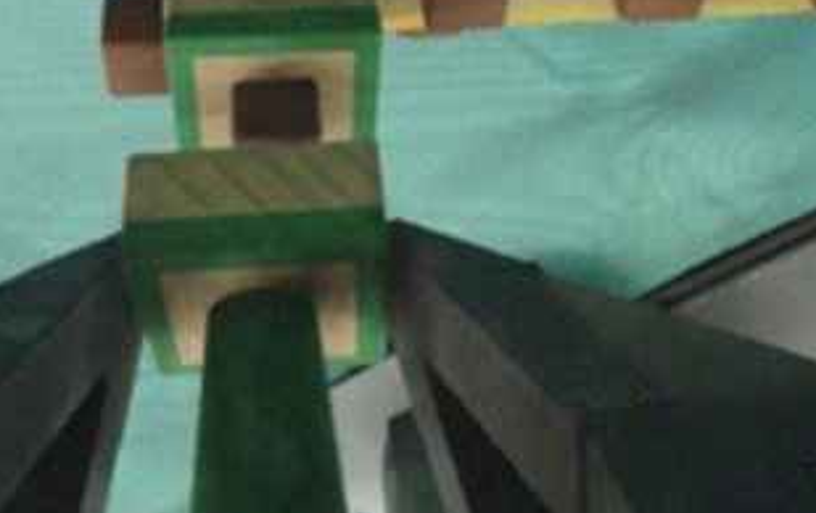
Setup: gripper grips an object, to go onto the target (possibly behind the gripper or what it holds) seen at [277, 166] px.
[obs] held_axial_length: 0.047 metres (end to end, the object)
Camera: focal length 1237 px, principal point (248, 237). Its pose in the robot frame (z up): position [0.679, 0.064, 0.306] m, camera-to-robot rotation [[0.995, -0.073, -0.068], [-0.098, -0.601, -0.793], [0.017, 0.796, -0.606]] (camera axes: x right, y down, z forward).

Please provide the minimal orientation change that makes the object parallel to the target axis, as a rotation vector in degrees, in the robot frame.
[-4, 0, 0]
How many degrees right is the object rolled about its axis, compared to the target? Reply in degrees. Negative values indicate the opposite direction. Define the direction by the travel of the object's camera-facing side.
-2
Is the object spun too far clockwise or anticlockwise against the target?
anticlockwise
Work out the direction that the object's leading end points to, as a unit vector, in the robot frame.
[0.00, 0.07, -1.00]
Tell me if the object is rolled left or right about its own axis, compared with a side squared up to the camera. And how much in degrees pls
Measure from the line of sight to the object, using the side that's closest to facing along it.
left, 3°
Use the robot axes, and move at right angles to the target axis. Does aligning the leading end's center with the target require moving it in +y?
no
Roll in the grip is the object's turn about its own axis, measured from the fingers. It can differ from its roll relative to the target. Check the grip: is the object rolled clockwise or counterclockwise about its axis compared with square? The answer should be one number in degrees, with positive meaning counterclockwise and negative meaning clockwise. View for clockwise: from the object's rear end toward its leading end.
2
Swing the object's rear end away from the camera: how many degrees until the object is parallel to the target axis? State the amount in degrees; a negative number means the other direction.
-4
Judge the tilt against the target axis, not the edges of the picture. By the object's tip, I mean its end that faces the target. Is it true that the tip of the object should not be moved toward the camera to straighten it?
Yes
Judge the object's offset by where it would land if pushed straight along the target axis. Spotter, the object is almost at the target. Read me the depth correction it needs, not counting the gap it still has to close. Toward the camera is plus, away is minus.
-9 mm
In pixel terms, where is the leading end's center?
(259, 213)
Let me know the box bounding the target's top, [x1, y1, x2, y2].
[232, 135, 321, 195]
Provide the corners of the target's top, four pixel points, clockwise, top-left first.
(232, 138), (321, 135), (320, 191), (236, 195)
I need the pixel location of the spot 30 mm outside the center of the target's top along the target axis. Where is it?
(284, 338)
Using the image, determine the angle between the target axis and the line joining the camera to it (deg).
49°
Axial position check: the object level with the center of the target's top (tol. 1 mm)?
no
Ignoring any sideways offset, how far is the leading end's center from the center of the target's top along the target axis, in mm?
16 mm
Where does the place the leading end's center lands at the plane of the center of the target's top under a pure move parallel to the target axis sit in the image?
(256, 123)
